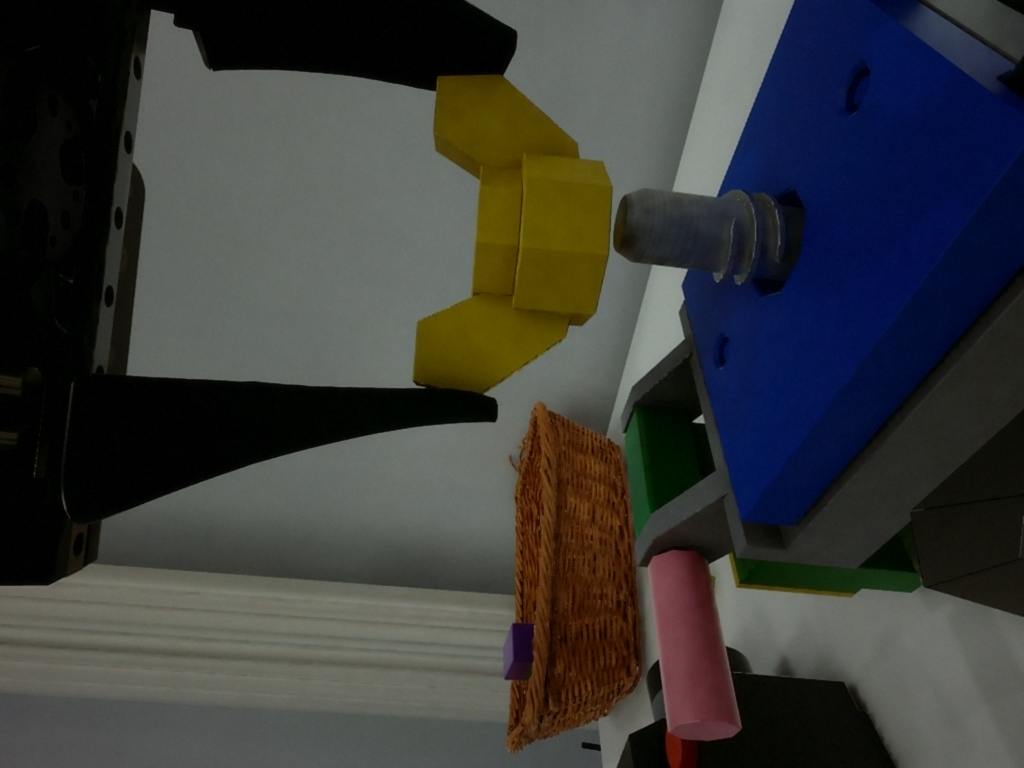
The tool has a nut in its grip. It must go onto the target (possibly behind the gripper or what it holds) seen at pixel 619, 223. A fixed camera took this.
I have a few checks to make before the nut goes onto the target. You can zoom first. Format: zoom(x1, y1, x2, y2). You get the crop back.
zoom(350, 110, 650, 410)
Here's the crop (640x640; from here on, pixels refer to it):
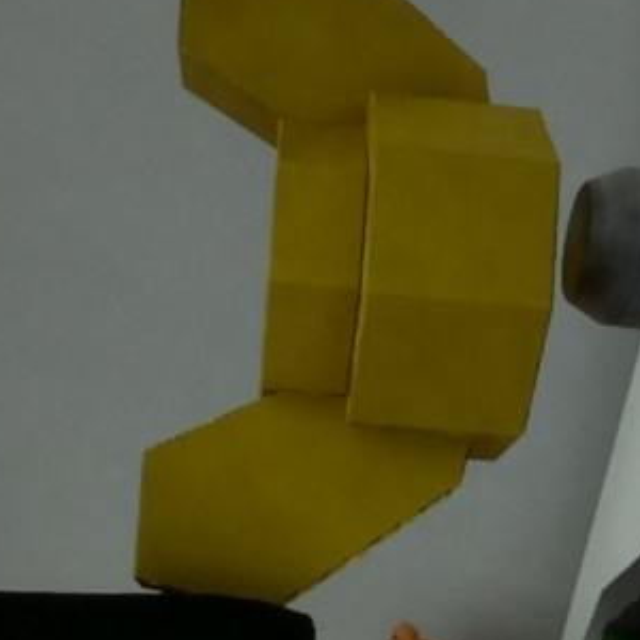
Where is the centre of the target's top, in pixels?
[574, 242]
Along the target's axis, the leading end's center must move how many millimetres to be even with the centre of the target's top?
4.1 mm
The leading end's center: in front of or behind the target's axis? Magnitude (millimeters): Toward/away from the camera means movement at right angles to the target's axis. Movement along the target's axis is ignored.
3.3 mm behind
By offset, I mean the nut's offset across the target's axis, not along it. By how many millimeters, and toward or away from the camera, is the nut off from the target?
3.3 mm away from the camera.
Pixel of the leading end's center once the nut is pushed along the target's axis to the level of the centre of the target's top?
[559, 297]
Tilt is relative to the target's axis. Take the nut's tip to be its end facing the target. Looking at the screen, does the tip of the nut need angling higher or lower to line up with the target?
Lower
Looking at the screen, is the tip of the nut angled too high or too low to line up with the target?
Too high
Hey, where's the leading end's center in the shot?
[521, 292]
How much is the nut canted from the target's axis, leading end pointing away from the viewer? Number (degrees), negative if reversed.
1
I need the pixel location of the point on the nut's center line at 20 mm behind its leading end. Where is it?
[334, 275]
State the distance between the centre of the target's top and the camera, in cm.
13.9 cm
